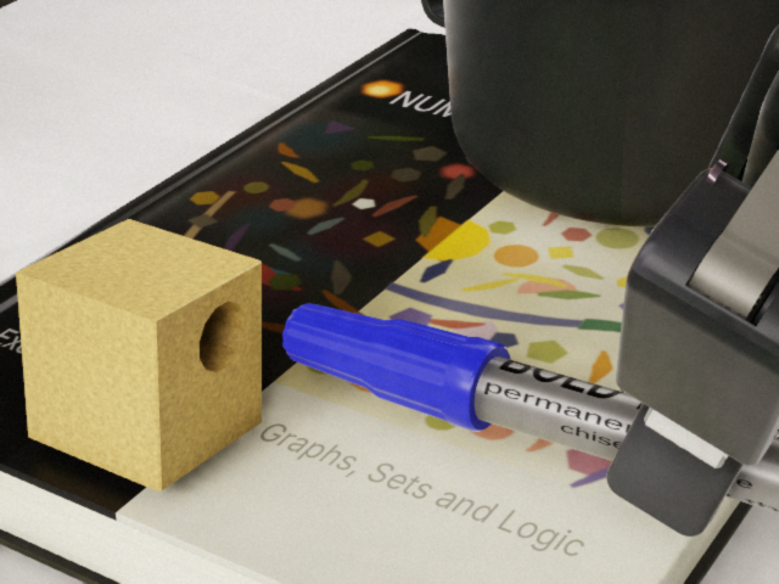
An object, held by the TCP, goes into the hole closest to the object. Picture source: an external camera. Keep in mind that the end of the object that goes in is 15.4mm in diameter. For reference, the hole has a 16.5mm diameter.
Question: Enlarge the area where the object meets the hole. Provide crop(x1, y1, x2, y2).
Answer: crop(120, 80, 560, 520)
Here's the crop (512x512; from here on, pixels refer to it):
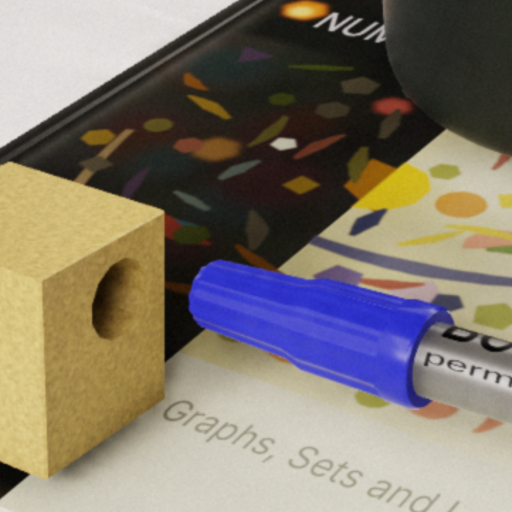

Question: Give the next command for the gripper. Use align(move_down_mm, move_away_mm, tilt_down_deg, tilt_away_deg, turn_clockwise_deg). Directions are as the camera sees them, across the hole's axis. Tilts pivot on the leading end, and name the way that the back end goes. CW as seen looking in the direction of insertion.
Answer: align(6.9, -5.3, 2, 1, 0)

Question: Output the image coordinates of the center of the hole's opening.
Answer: (118, 299)

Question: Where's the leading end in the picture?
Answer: (206, 291)

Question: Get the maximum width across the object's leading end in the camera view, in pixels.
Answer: 68

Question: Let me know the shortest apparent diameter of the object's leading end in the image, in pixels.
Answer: 35

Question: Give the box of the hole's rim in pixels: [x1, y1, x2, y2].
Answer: [92, 257, 144, 340]

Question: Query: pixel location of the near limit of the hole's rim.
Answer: (95, 291)

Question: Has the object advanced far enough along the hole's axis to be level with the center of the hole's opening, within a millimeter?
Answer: No

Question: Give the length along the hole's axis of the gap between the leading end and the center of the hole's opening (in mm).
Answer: 15.1

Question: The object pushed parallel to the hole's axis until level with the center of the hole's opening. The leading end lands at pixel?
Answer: (144, 270)
